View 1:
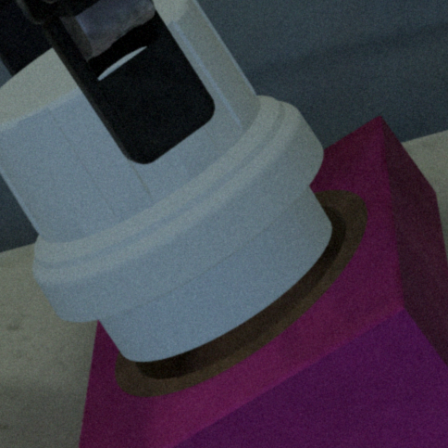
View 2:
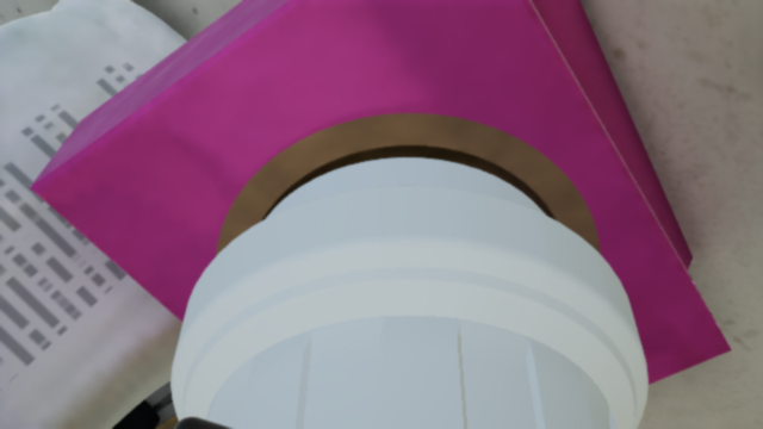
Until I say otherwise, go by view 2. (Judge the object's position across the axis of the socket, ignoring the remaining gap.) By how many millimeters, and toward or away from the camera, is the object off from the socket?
3.0 mm toward the camera.
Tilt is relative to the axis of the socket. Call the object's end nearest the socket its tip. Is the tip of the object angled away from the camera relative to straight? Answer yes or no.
no
